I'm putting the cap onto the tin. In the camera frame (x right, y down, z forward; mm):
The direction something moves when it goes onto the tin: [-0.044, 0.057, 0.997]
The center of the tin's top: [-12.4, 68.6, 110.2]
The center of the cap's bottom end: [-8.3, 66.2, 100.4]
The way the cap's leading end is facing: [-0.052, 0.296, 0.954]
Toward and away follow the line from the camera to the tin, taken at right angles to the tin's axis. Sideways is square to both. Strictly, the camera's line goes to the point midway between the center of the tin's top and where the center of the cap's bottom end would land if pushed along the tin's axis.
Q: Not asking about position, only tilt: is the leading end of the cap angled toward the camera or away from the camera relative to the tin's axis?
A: Away

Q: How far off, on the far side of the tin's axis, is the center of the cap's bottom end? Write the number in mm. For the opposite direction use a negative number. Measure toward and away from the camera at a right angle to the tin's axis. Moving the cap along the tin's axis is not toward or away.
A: -2.2

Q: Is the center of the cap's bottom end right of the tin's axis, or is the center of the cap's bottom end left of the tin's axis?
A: Right
